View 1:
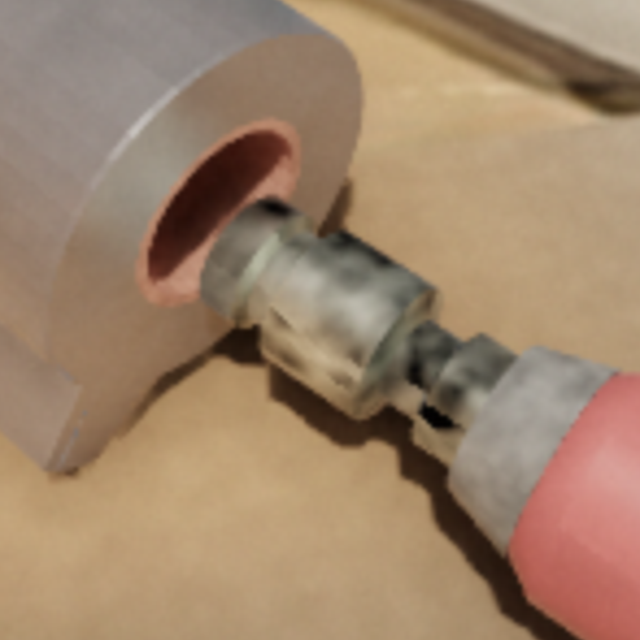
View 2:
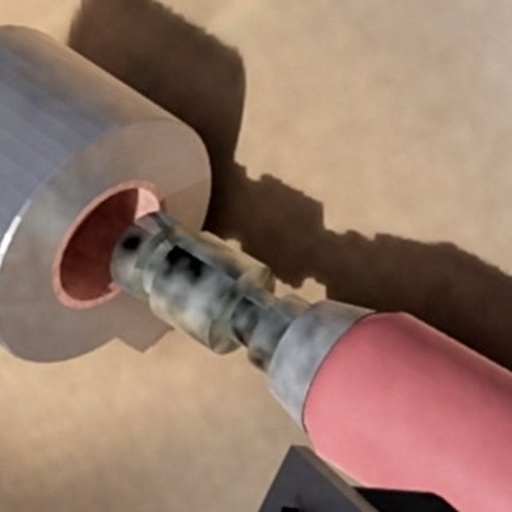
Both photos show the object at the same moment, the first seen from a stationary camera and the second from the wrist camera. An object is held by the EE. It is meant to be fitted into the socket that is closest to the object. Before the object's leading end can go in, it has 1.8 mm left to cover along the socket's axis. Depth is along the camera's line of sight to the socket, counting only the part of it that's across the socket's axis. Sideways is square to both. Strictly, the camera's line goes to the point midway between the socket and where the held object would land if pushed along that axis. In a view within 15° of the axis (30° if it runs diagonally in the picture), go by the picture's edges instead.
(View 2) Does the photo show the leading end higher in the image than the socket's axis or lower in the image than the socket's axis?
higher
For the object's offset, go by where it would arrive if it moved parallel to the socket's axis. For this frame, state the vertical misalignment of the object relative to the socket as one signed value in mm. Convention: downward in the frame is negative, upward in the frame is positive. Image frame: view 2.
+2 mm
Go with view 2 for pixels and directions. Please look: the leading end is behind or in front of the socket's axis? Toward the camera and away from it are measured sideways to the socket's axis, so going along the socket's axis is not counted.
behind
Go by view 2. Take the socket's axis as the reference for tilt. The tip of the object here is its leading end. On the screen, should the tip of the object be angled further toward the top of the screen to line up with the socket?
Yes
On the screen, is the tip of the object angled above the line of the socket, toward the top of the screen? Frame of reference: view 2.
No
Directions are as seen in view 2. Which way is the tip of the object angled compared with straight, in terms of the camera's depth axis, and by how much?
Away from the camera, 2°
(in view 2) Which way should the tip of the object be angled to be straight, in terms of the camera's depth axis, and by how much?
Toward the camera, 2°
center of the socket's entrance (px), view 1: (224, 213)
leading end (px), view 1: (237, 246)
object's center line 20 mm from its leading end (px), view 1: (371, 335)
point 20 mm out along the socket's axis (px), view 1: (352, 310)
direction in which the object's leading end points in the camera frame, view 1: [-0.83, -0.46, 0.32]
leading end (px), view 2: (138, 246)
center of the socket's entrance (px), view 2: (111, 245)
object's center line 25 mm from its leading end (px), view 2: (247, 313)
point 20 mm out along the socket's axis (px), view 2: (197, 306)
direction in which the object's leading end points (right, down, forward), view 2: [-0.83, -0.47, 0.30]
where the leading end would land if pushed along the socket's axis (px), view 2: (131, 241)
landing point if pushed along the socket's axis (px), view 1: (226, 238)
